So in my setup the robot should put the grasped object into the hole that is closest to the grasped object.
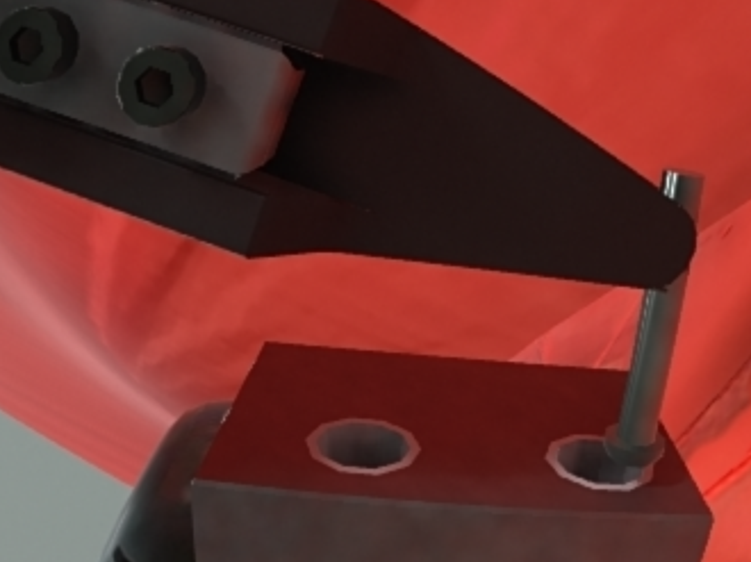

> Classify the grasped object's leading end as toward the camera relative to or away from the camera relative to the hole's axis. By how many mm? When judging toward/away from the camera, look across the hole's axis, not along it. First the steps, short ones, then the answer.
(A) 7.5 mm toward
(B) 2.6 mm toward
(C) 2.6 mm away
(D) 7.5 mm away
Leading end at [630, 458], hole at [600, 460]
Gap along the axis ≈ 2.3 mm
Pushed straight in, it lands at [626, 478]
Its miss has a component of 12.2 px toward the camera
Scale that way ≈ 4.62 px/mm
Offset = 12.2 / 4.62 = 2.6 mm
Answer: B

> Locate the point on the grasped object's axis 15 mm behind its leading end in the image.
[659, 317]

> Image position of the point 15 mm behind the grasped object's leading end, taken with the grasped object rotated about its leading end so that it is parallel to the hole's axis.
[659, 317]

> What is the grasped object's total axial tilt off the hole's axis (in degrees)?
1
